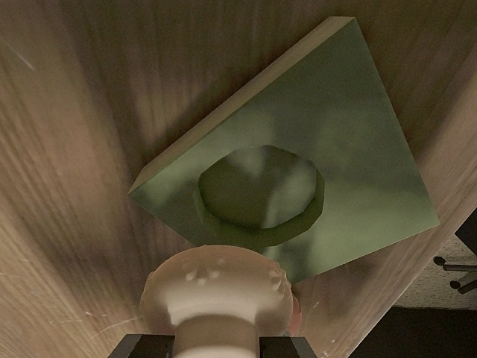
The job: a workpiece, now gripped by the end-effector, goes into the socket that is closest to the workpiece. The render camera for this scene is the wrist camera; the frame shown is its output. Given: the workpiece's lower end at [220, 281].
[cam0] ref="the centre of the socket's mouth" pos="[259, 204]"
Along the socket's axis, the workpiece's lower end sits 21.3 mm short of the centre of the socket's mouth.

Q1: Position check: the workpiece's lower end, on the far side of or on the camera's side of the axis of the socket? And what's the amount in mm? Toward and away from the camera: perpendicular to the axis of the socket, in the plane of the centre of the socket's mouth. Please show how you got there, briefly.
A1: Leading end at [220, 281], socket at [259, 204]
Gap along the axis ≈ 21.3 mm
Pushed straight in, it lands at [222, 238]
Its miss has a component of 33.1 px away from the camera
Scale that way ≈ 1.66 px/mm
Offset = 33.1 / 1.66 = 19.9 mm
=> far side, 19.9 mm

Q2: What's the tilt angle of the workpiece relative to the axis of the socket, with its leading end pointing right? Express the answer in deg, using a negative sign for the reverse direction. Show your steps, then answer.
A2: Leading end at [220, 281]
20 mm back along its center line: [217, 340]
If it were straight, that would be at [216, 340]
The difference has a component of 0.9 px right
At about 3.17 px/mm, that's 0.9 / 3.17 = 0.3 mm
Its tail end leans asin(0.3 / 20) = 1° that way, so its leading end points left
=> -1
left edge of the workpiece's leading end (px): [159, 283]
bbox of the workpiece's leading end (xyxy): [158, 241, 280, 311]
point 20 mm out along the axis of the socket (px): [263, 243]
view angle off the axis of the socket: 41°
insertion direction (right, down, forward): [-0.01, -0.57, 0.82]
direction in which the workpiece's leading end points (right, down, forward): [-0.02, -0.58, 0.82]
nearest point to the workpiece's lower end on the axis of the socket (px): [264, 246]
